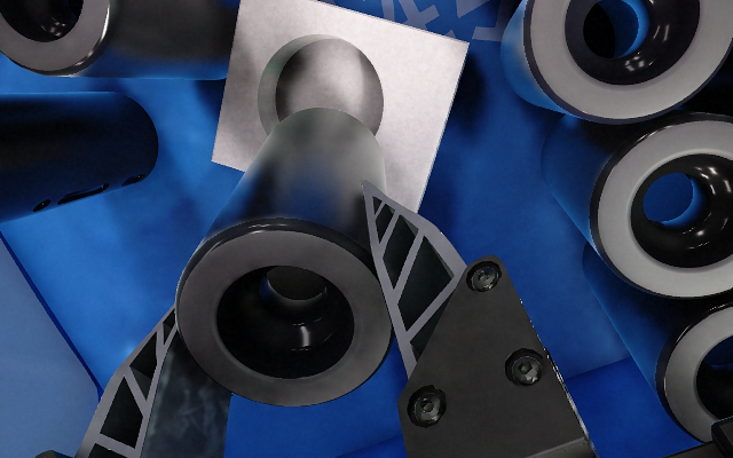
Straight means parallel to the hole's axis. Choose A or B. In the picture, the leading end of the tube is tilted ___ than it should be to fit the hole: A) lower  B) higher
B
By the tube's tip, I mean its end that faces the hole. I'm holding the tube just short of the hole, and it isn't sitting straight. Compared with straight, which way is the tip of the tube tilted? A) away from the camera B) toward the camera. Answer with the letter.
A
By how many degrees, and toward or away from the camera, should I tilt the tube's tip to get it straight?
7 degrees, toward the camera.
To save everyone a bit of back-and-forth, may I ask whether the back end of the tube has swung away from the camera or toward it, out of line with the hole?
Toward
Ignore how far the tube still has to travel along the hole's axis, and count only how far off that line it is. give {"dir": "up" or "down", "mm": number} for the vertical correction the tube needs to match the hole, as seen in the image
{"dir": "up", "mm": 26.3}
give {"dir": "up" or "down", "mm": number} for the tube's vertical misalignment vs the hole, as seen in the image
{"dir": "down", "mm": 26.3}
